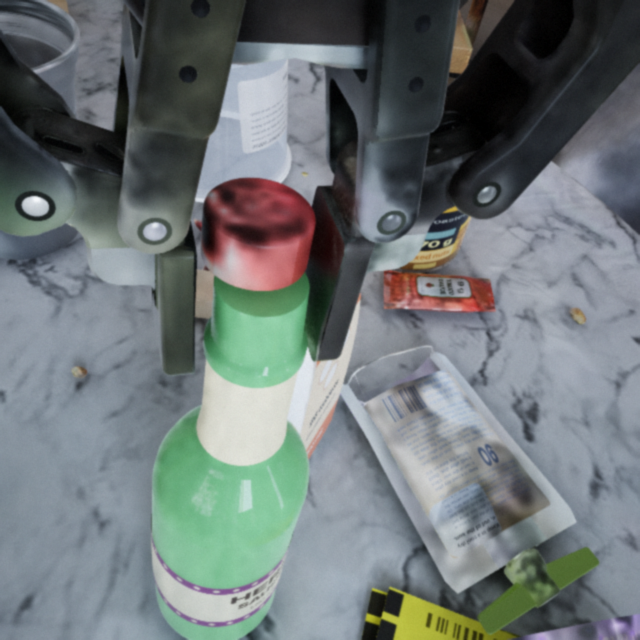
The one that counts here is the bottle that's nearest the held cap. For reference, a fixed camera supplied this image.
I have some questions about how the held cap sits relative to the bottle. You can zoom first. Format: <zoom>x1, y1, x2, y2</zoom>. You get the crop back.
<zoom>130, 150, 340, 360</zoom>
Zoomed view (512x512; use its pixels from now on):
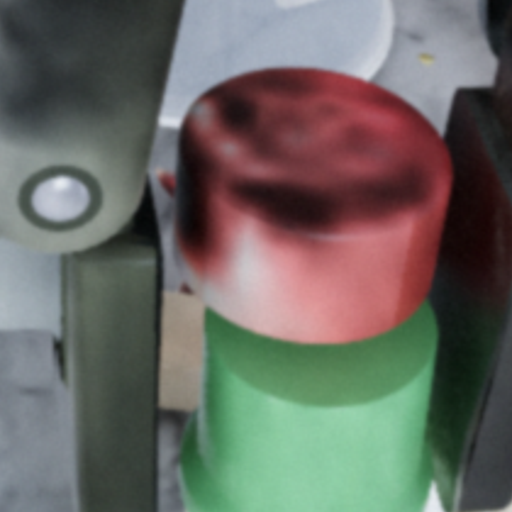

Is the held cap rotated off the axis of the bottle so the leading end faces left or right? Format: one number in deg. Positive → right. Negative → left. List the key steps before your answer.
Leading end at (304, 254)
10 mm back along its center line: (317, 168)
If it were straight, that would be at (309, 170)
The difference has a component of 7.5 px right
At about 11.32 px/mm, that's 7.5 / 11.32 = 0.7 mm
Its top leans asin(0.7 / 10) = 4° that way, so its leading end points left
So: -4

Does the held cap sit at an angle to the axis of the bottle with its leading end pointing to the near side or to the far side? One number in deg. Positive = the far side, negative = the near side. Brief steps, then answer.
Leading end at (304, 254)
10 mm back along its center line: (317, 168)
If it were straight, that would be at (309, 170)
The difference has a component of 2.7 px to the far side
At about 7.18 px/mm, that's 2.7 / 7.18 = 0.4 mm
Its top leans asin(0.4 / 10) = 2° that way, so its leading end points to the near side
So: -2

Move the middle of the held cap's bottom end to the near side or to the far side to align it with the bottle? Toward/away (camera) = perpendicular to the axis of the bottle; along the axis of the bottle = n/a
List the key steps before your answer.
Leading end at (304, 254), bottle at (322, 321)
Gap along the axis ≈ 1.1 mm
Pushed straight on, it lands at (303, 262)
Its miss has a component of 56.7 px to the far side
Scale that way ≈ 7.47 px/mm
Offset = 56.7 / 7.47 = 7.6 mm
So: Near side

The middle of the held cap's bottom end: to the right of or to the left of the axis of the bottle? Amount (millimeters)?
Left, 2.2 mm

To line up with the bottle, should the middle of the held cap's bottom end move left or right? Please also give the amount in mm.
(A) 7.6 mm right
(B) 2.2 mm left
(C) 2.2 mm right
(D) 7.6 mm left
C

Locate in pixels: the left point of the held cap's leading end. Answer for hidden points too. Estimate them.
(171, 235)

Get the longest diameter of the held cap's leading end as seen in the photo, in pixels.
263 px

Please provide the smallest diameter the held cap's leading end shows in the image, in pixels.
168 px

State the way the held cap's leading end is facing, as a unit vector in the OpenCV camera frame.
[-0.19, 0.69, 0.70]
